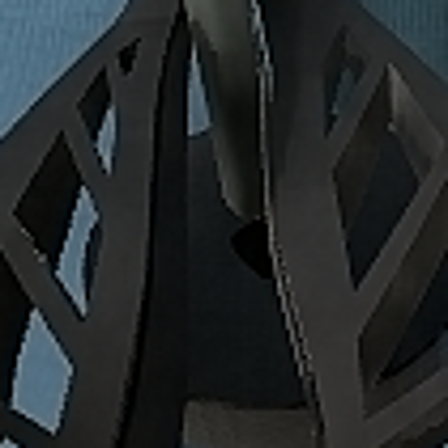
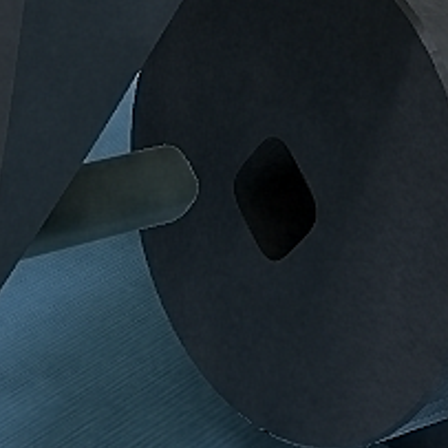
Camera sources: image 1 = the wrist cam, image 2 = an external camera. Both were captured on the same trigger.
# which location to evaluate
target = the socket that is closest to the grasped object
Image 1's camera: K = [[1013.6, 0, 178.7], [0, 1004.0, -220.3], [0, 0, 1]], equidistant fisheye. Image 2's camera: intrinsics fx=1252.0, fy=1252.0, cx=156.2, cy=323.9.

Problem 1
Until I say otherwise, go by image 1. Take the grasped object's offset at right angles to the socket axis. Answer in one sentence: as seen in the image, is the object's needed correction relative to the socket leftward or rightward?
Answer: Its needed correction is rightward.
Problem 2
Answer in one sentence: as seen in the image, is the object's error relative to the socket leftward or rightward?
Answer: Its error is leftward.
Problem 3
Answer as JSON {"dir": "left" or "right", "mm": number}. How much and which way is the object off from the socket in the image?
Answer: {"dir": "left", "mm": 2.2}
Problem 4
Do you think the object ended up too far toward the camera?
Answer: Yes
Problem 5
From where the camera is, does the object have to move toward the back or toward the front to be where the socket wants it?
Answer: back
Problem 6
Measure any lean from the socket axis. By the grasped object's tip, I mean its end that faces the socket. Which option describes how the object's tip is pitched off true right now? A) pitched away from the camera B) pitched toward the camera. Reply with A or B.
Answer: B
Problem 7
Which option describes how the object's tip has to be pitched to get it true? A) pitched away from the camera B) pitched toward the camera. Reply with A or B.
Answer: A
